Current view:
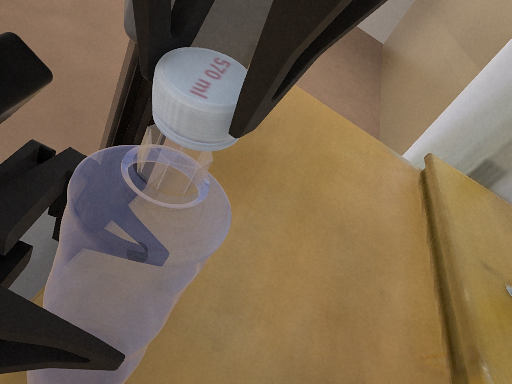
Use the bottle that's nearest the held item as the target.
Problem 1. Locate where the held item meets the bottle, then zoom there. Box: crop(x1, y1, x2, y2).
crop(80, 20, 280, 220)
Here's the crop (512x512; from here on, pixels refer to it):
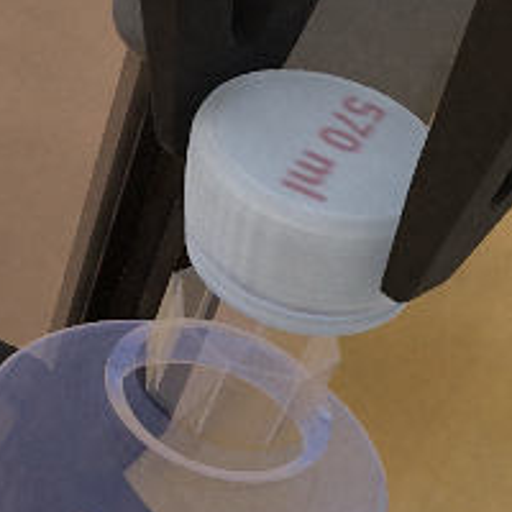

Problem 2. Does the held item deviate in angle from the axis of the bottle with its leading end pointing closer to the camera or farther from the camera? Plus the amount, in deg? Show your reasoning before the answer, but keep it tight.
If it were straight, the held item would be seen about 59° from end-on
It's seen about 49° from end-on
Its back end leans 59 - 49 = 10° closer to the camera, so its leading end points farther from the camera
=> 10° farther

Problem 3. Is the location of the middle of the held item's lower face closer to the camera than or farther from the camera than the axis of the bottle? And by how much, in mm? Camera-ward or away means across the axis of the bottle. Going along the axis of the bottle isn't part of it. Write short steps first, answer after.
Leading end at [304, 253], bottle at [258, 316]
Gap along the axis ≈ 16.2 mm
Pushed straight on, it lands at [264, 338]
Its miss has a component of 16.8 px closer to the camera
Scale that way ≈ 3.93 px/mm
Offset = 16.8 / 3.93 = 4.3 mm
=> 4.3 mm closer

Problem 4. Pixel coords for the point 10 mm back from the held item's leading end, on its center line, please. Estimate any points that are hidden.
[318, 196]

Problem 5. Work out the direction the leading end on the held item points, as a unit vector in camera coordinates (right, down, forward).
[-0.29, 0.60, 0.75]

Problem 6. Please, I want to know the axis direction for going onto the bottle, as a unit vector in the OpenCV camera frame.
[-0.46, 0.66, 0.59]

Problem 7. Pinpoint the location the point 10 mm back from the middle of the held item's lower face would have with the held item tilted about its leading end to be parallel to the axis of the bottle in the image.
[332, 194]

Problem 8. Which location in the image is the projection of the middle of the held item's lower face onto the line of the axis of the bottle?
[297, 232]
